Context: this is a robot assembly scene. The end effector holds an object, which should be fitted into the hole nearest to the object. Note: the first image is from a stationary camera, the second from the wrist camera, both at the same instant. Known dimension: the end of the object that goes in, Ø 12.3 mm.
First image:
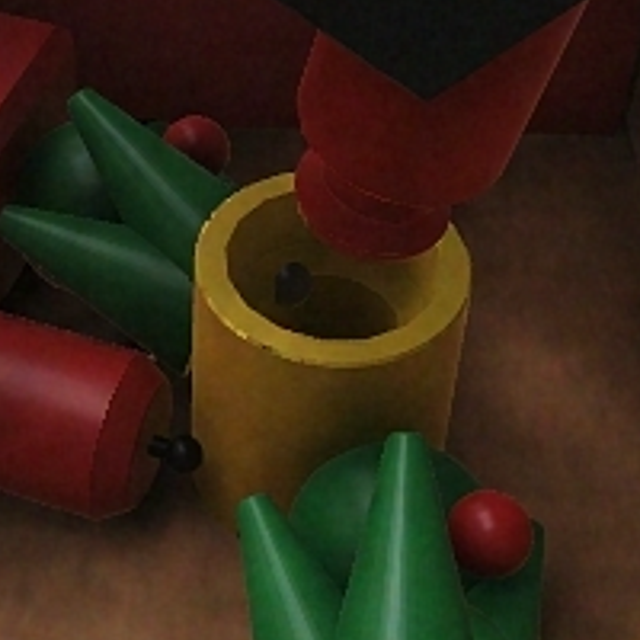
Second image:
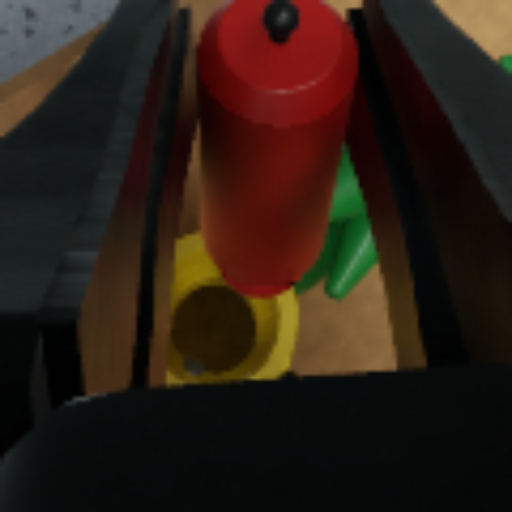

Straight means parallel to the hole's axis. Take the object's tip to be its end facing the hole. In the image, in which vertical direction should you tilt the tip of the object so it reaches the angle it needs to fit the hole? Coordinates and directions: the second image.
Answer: Up
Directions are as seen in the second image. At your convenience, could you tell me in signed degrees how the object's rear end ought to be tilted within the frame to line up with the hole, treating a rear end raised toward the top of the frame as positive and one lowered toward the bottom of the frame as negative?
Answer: -12°
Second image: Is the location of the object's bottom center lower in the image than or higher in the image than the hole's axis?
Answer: Higher
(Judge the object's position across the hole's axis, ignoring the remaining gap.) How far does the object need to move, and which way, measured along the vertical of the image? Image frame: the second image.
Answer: 6 mm toward the bottom
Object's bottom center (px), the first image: x=366, y=209
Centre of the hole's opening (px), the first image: x=333, y=260
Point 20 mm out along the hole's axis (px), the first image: x=351, y=79
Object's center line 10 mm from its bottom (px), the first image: x=402, y=123
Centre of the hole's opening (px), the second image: x=214, y=316
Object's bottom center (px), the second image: x=260, y=256
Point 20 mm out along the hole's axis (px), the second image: x=215, y=294
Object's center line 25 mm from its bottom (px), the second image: x=267, y=169
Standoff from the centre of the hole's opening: 14 mm
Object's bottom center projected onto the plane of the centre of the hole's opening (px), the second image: x=255, y=273
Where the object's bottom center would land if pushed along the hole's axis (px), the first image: x=353, y=330
